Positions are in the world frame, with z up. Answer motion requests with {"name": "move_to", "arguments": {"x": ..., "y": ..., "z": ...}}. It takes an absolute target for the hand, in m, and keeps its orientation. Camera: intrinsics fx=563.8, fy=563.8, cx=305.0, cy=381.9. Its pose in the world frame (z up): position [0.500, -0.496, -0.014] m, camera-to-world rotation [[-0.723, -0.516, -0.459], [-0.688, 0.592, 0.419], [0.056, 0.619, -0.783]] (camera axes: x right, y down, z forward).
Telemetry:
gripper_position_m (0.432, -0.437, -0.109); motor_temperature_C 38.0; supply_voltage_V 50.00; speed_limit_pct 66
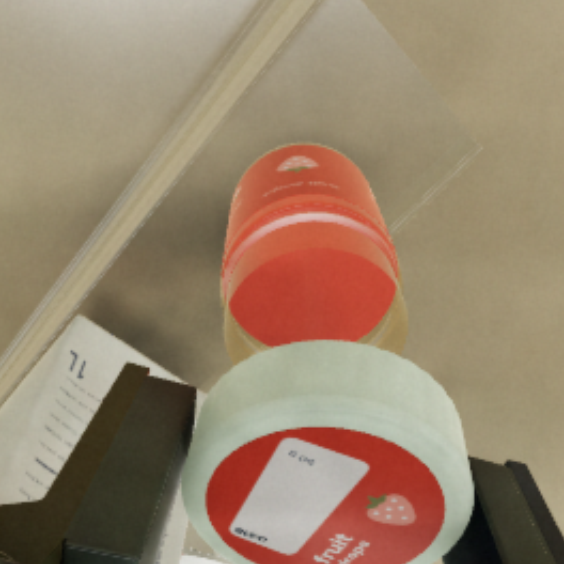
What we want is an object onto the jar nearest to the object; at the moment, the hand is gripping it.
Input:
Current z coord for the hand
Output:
-0.109

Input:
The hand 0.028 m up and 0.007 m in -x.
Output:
{"name": "move_to", "arguments": {"x": 0.425, "y": -0.437, "z": -0.081}}

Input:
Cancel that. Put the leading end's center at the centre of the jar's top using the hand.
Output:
{"name": "move_to", "arguments": {"x": 0.435, "y": -0.440, "z": -0.145}}
